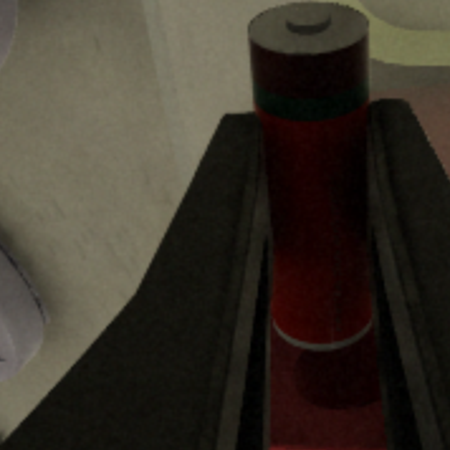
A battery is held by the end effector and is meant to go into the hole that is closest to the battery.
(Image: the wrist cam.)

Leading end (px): (323,317)
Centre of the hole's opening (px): (349,367)
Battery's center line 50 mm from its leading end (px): (308,17)
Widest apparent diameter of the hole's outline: 118 px
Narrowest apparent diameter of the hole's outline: 79 px
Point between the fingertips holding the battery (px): (315,133)
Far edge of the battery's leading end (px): (312,286)
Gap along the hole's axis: 0.92 cm
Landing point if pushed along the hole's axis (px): (337,356)
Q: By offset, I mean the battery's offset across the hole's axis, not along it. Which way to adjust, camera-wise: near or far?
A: Near.
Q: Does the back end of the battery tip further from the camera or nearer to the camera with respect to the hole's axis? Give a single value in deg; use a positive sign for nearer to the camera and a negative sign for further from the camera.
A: +3.2
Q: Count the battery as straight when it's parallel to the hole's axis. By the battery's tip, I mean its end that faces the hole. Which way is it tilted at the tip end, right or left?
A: left
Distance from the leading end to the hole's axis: 0.33 cm
